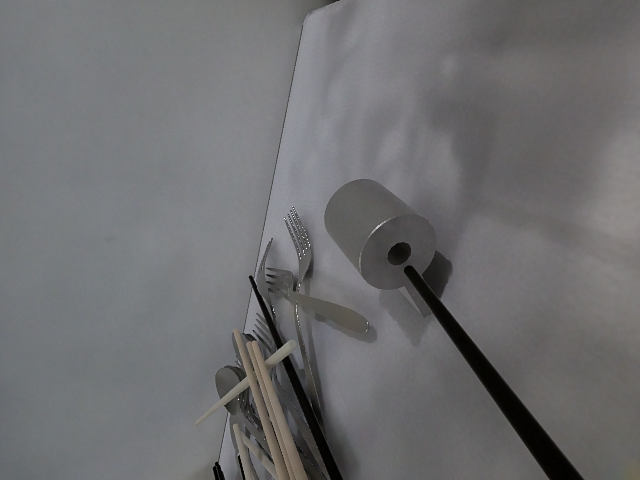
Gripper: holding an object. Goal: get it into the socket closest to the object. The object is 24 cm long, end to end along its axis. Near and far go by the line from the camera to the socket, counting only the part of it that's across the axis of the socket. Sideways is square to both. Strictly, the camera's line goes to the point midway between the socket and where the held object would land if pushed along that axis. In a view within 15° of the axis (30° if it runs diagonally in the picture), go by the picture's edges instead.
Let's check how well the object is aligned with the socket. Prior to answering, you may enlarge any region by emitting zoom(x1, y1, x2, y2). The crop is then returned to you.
zoom(360, 210, 460, 310)
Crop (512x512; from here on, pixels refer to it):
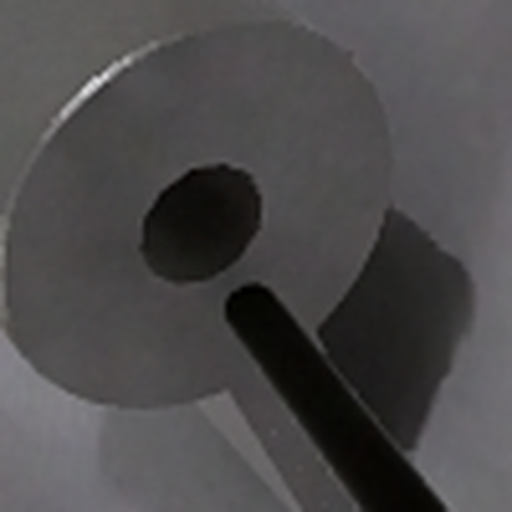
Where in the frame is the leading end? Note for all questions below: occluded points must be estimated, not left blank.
(246, 302)
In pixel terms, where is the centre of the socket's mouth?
(201, 225)
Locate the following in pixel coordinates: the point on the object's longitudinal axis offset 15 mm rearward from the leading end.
(320, 402)
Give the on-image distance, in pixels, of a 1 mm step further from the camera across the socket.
9.3
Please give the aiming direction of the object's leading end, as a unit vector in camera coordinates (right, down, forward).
[-0.19, -0.43, 0.88]
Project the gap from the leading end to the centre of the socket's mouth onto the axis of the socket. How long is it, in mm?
2.7 mm
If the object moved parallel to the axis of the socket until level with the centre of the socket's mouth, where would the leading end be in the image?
(229, 286)
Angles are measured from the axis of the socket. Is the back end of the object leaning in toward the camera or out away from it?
toward
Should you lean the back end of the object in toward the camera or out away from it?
away
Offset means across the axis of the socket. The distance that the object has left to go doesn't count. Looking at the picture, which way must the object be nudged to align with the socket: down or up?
Up
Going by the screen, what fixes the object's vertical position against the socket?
Bring it higher
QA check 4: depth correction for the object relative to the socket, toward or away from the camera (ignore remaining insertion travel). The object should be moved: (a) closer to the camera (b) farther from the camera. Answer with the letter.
a
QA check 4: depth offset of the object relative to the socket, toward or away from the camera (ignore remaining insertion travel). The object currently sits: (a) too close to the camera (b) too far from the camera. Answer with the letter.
b
